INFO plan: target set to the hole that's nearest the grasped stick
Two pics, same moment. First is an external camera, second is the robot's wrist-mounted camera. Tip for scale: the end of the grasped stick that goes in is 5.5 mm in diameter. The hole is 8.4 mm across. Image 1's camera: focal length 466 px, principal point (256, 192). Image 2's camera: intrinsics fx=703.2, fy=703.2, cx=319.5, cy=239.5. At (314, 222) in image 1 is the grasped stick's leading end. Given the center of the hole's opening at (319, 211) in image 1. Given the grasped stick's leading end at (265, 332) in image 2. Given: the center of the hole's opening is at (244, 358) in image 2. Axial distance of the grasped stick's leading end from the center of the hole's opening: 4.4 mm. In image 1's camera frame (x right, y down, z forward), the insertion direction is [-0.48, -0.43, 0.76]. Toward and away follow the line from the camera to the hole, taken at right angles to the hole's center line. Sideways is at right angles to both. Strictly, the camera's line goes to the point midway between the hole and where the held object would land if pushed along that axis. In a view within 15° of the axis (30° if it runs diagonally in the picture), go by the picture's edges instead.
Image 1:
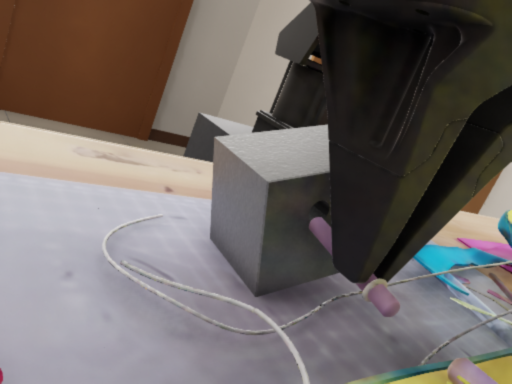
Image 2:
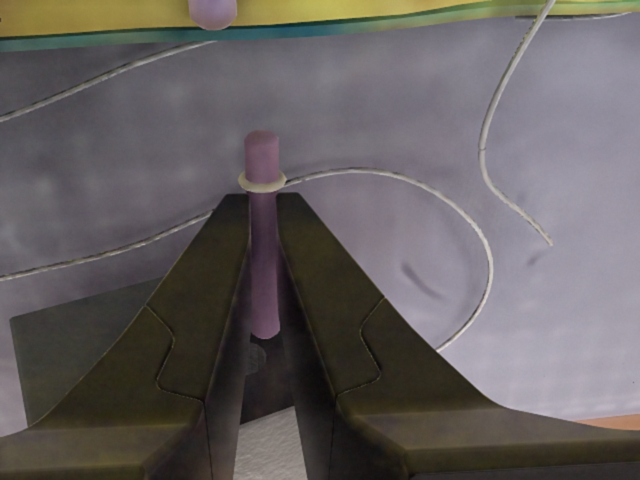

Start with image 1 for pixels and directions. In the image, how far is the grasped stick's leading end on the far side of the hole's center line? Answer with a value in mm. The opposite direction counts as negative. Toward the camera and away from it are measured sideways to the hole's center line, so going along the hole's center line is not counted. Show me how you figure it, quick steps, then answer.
Image 1: leading end at (314, 222), hole at (319, 211)
Image 2: leading end at (265, 332), hole at (244, 358)
Let g be the gap along the axis, d the offset away from image 1's camera, and s the offset downward in image 1
s ≈ 3.6 mm
In image 1 it looks 1.1 mm out along the axis: 0.74 g + 0.67 d - 0.01 s = 1.1
In image 2 it looks 4.3 mm across the axis (right is positive): -0.92 d + 0.4 s = 4.3
Solving: g = 4.3 mm, d = -3.1 mm
Answer: -3.1
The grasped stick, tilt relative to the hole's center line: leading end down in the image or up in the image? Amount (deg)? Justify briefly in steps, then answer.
Leading end at (314, 222)
30 mm back along its center line: (370, 285)
If it were straight, that would be at (377, 275)
The difference has a component of 12.3 px down in the image
At about 3.63 px/mm, that's 12.3 / 3.63 = 3.4 mm
Its tail end leans asin(3.4 / 30) = 7° that way, so its leading end points up in the image
Answer: Up, 7 degrees
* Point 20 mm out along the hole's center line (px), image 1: (357, 242)
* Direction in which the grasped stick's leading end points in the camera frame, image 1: [-0.42, -0.53, 0.74]
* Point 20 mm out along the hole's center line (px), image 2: (238, 278)
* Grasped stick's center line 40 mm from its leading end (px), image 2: (261, 134)
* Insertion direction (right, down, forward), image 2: [-0.02, 0.79, 0.61]
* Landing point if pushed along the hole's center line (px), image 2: (265, 348)
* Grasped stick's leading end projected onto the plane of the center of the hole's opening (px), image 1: (307, 216)
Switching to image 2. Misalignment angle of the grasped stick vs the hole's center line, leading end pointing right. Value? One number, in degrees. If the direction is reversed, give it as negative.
-1
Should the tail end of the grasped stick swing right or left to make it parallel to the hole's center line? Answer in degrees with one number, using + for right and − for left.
-1
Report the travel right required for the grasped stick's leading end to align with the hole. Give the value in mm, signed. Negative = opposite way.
-4.2
